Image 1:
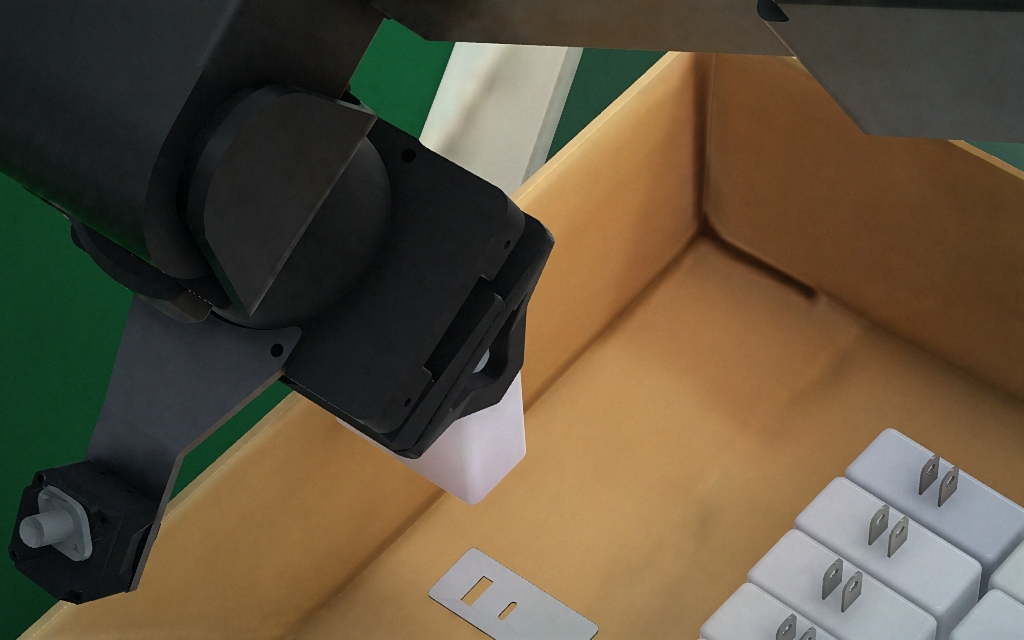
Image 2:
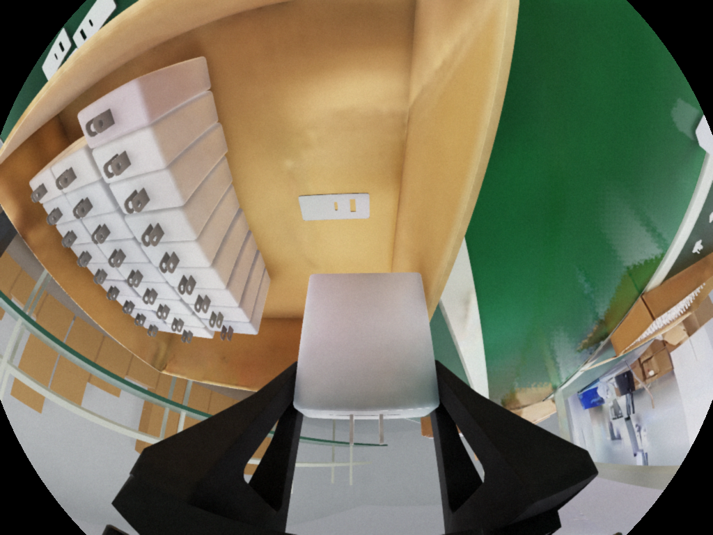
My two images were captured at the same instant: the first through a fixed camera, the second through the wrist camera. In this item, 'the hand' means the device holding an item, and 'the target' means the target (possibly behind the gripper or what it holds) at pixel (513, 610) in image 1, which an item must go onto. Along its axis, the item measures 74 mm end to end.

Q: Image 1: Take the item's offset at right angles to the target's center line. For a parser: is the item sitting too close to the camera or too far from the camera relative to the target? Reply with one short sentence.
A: It is too far from the camera.
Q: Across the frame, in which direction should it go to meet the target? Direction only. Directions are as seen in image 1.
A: right
